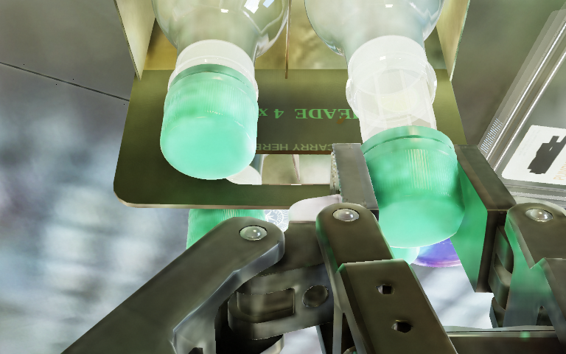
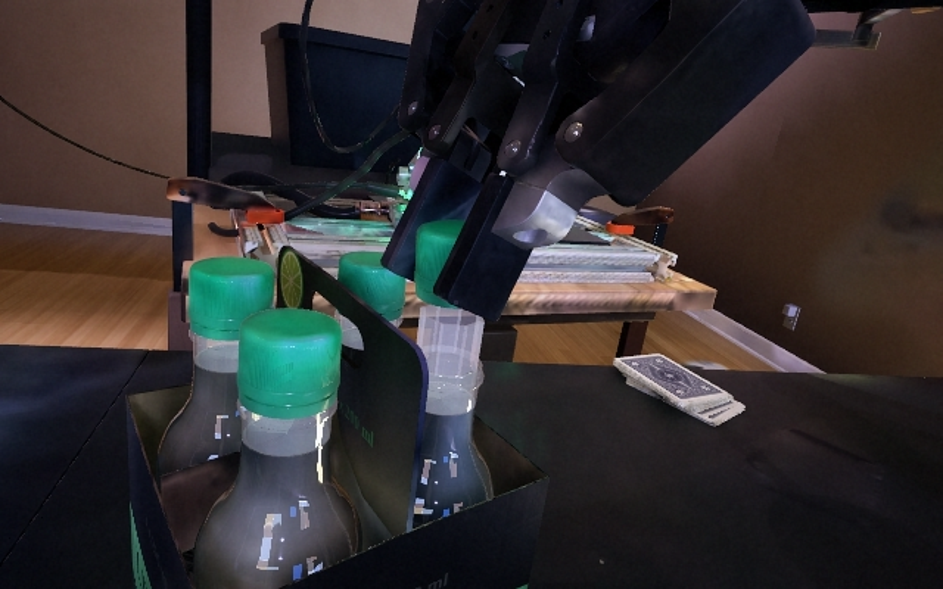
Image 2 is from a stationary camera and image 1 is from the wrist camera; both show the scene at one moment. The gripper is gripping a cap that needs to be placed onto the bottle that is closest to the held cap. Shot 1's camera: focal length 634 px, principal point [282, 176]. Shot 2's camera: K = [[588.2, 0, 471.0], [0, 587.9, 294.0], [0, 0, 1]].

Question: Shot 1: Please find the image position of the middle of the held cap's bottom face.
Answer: [404, 156]
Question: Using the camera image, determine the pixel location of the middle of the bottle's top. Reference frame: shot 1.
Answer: [399, 138]
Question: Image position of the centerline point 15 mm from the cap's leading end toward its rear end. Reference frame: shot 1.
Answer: [410, 204]
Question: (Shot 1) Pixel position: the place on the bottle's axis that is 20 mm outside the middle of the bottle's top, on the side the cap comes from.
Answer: [410, 196]
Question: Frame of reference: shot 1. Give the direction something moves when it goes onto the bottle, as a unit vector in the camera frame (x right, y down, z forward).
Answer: [-0.01, -0.76, 0.65]
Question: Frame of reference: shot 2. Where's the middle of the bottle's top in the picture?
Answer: [452, 314]
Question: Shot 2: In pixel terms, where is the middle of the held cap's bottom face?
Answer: [456, 293]
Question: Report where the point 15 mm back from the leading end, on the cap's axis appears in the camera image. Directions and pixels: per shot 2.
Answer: [458, 247]
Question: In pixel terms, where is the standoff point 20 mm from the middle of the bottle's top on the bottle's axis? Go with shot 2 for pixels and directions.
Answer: [460, 252]
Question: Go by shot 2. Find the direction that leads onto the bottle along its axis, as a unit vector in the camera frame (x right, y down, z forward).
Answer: [-0.14, 0.94, 0.31]
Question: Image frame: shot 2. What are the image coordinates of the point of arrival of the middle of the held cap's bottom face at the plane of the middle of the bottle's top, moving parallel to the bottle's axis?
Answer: [453, 314]
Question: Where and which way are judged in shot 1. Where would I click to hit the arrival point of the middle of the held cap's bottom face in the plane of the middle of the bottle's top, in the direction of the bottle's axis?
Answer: [400, 137]
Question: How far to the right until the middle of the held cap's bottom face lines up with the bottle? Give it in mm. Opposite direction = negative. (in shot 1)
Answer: -0.3
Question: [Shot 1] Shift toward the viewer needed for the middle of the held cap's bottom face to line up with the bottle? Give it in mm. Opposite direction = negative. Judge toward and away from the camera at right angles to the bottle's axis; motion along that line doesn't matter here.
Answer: -0.4
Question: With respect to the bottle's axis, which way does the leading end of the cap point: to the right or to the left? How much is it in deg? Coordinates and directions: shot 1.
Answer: 2° right
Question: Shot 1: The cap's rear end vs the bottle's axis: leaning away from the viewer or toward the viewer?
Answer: Away
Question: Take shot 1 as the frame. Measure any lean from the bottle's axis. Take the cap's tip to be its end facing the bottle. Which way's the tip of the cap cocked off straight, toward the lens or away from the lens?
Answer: Toward
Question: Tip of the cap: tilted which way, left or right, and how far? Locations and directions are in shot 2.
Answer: 5° to the right
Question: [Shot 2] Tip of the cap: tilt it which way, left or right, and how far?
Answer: 5° to the left
